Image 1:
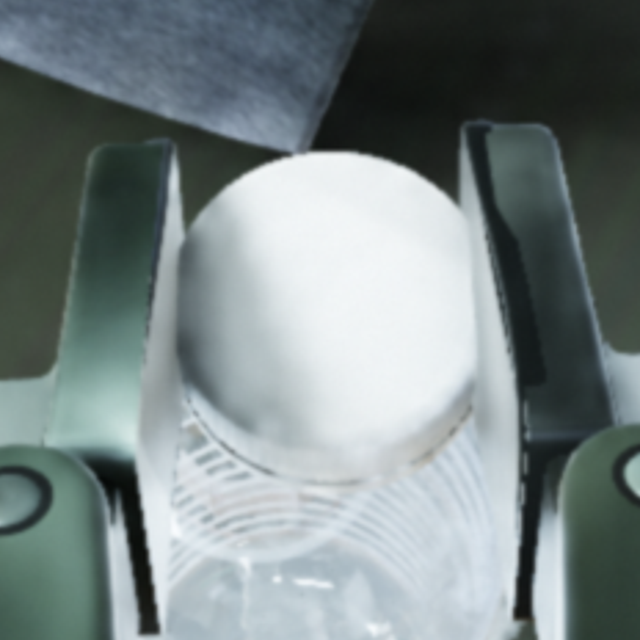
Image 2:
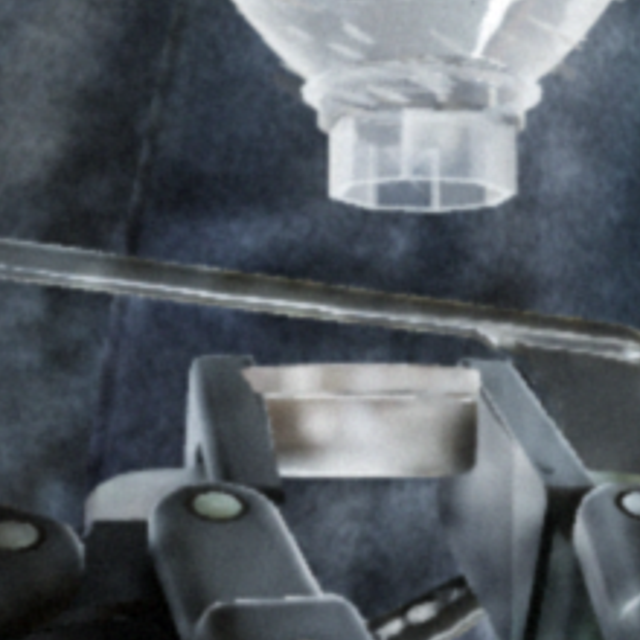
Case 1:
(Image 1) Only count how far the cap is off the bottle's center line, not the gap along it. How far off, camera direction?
4 mm too close to the camera.

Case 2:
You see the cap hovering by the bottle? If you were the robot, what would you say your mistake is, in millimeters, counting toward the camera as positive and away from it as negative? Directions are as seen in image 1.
+4 mm

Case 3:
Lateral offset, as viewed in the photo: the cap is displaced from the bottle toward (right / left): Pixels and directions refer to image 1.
Right
